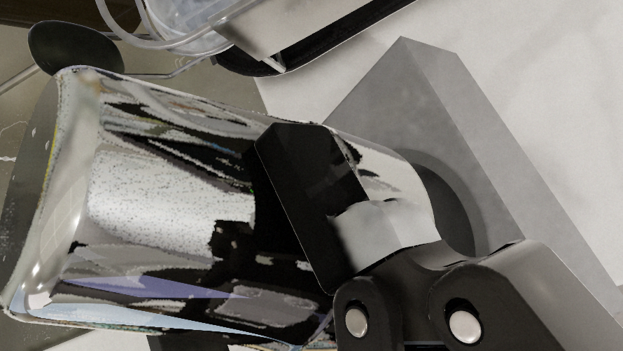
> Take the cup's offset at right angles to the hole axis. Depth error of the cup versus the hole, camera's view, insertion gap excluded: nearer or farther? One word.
nearer

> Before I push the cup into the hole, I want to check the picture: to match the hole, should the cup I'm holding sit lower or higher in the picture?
lower

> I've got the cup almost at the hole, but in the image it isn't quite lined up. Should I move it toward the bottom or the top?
bottom

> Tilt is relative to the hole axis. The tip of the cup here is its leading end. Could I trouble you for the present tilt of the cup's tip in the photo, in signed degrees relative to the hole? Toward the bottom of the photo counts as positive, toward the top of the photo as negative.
+9.3°

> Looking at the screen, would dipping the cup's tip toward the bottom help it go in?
No

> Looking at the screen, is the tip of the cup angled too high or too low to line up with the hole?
Too low
